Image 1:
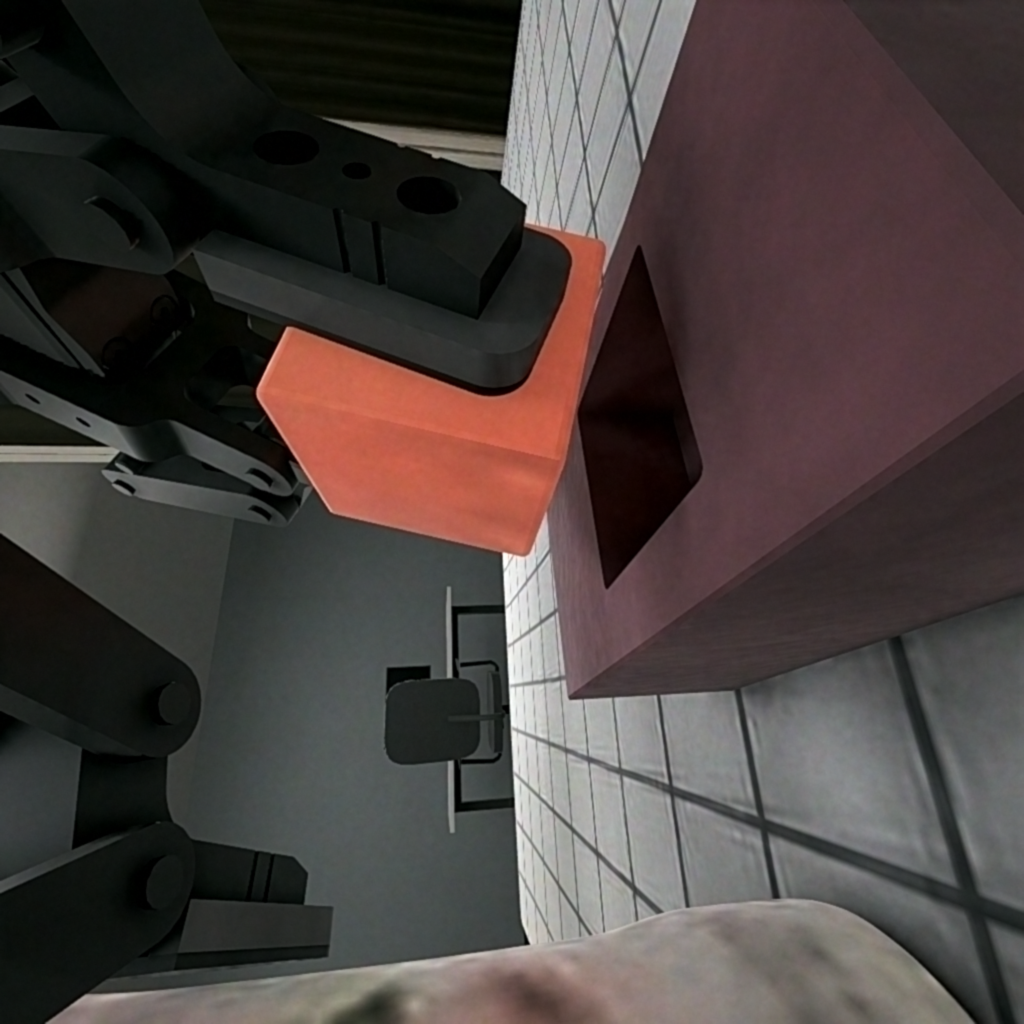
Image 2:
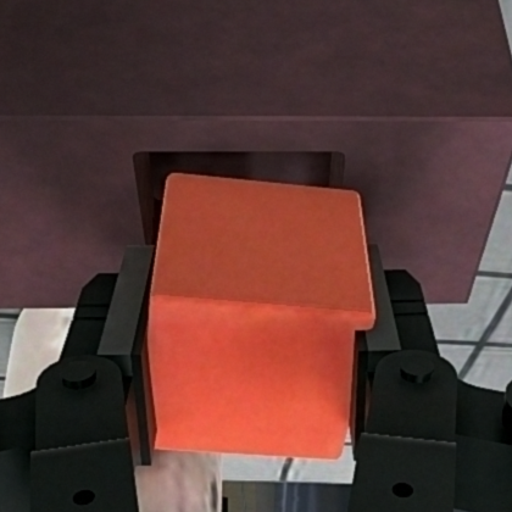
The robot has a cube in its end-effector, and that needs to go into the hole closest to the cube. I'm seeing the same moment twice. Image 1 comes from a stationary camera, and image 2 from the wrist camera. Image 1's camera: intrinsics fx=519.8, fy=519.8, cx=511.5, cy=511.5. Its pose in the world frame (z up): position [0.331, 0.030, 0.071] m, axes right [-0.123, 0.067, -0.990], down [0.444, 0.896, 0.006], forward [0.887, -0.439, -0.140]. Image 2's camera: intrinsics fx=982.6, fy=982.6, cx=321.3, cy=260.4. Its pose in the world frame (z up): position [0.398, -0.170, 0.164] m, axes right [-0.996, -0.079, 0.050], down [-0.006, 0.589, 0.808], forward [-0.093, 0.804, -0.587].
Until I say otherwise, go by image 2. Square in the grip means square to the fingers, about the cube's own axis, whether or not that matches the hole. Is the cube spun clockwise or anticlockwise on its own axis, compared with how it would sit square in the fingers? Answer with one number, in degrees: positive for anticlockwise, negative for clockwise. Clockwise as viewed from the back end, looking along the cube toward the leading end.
-7.3
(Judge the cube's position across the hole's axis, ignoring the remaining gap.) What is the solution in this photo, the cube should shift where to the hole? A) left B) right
A
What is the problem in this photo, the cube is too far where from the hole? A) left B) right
B
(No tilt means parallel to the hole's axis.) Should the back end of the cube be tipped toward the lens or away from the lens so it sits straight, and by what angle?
Away from the lens, 15.6°
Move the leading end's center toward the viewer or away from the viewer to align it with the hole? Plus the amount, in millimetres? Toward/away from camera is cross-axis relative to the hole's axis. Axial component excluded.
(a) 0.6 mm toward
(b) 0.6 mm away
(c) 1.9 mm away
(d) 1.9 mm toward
b
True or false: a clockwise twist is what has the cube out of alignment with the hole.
True
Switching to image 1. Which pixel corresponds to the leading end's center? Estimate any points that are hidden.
(564,418)
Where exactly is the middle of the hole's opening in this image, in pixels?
(620,433)
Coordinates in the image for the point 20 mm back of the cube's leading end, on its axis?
(436,388)
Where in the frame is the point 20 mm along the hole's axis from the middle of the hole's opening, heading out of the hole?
(494,430)
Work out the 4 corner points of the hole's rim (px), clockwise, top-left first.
(639,239), (705,473), (605,592), (576,412)
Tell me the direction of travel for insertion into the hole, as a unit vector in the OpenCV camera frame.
[0.99, -0.01, 0.14]
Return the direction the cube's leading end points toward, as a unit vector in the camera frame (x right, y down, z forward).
[0.97, 0.22, 0.00]
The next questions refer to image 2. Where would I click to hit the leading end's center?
(254,255)
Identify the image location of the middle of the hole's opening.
(240,218)
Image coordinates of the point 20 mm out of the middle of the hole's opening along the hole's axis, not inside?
(241,302)
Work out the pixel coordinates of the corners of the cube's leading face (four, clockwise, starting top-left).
(167,169), (360,188), (330,331), (157,316)
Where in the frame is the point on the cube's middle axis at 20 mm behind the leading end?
(253,325)
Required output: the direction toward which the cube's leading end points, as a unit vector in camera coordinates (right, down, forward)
[-0.05, -0.62, 0.78]
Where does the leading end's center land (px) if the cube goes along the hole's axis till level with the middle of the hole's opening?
(254,216)
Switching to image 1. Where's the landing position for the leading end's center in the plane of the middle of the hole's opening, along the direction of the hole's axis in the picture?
(625,419)
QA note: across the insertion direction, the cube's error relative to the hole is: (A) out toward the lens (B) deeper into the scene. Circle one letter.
A
